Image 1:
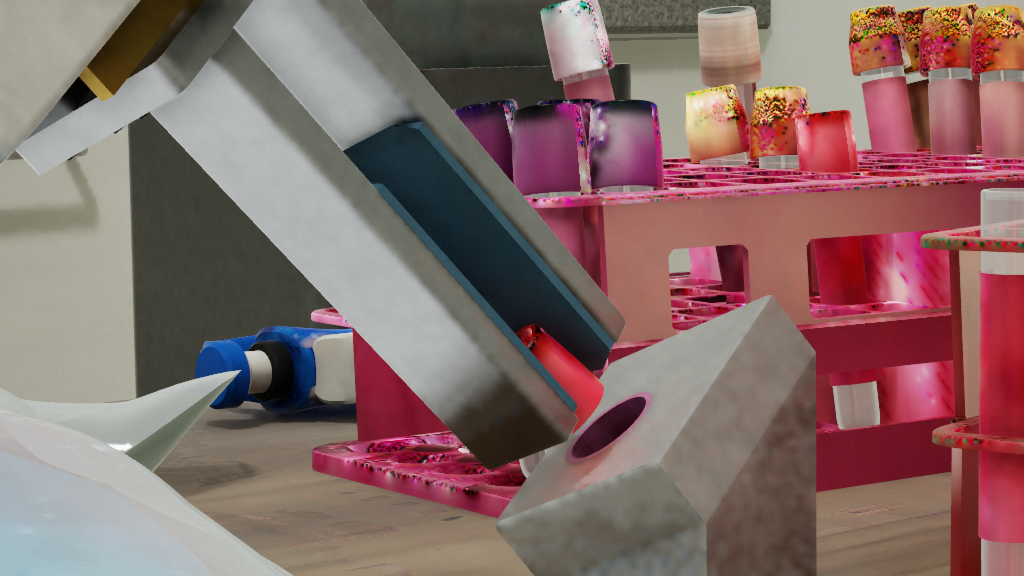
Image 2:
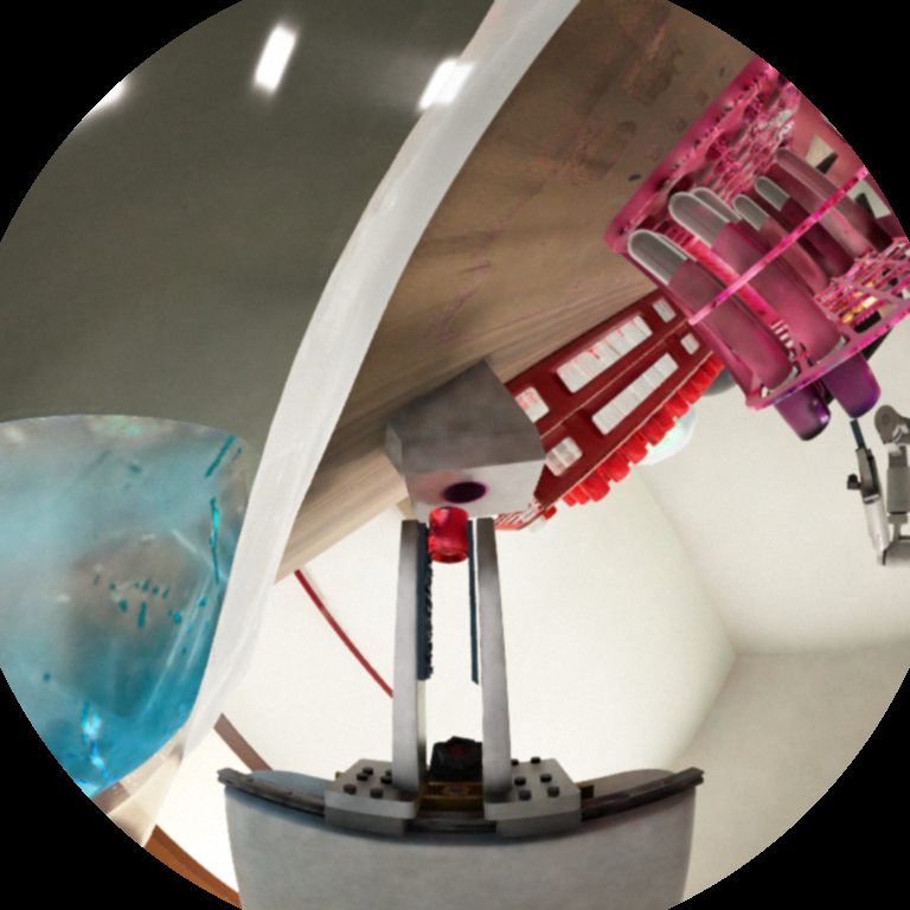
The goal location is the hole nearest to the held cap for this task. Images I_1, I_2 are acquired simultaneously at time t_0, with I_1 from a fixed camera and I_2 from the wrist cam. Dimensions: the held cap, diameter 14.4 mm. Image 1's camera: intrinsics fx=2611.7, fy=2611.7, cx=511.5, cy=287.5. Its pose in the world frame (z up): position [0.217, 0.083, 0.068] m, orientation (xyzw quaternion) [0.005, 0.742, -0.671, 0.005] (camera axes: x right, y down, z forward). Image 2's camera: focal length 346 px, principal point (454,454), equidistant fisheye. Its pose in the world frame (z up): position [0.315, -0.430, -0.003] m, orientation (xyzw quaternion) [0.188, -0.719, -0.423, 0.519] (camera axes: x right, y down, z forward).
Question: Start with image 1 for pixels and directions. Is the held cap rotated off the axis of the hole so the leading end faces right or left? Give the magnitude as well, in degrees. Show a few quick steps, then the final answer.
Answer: Leading end at (575,415)
10 mm back along its center line: (534,377)
If it were straight, that would be at (540,371)
The difference has a component of 7.9 px left
At about 5.81 px/mm, that's 7.9 / 5.81 = 1.4 mm
Its tail end leans asin(1.4 / 10) = 8° that way, so its leading end points right
Answer: 8° right
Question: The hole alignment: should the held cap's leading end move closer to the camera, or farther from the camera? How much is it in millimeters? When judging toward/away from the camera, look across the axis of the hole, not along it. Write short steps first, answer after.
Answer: Image 1: leading end at (575,415), hole at (608,427)
Image 2: leading end at (448,515), hole at (464,493)
Let g be the gap along the axis, d the offset away from image 1's camera, and s the offset to the right in image 1
s ≈ -3.2 mm
In image 1 it looks 5.2 mm out along the axis: 0.96 g + 0.29 d = 5.2
In image 2 it looks -6.9 mm across the axis (right is positive): 0.76 d + 0.65 s = -6.9
Solving: g = 7.3 mm, d = -6.3 mm
Answer: 6.3 mm farther
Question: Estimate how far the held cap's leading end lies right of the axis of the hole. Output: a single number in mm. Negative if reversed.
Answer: -3.2
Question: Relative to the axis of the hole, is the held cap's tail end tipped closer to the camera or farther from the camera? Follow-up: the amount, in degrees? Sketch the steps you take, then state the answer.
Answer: If it were straight, the held cap would be seen about 74° from end-on
It's seen about 73° from end-on
Its tail end leans 74 - 73 = 1° closer to the camera, so its leading end points farther from the camera
Answer: 1° closer
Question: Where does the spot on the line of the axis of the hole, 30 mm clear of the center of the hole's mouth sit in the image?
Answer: (505,297)
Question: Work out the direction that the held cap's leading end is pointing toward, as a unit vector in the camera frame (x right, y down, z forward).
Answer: [0.70, 0.67, 0.25]
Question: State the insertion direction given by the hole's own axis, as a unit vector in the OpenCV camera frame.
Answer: [0.61, 0.76, 0.23]
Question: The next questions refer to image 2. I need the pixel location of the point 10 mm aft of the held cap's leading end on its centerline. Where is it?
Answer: (448,540)
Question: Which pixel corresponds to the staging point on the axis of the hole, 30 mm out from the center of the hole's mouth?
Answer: (476,571)
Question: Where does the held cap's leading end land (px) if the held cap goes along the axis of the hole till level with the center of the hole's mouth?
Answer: (446,498)
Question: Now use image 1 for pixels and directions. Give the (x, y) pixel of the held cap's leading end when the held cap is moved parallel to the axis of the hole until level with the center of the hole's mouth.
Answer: (600,447)
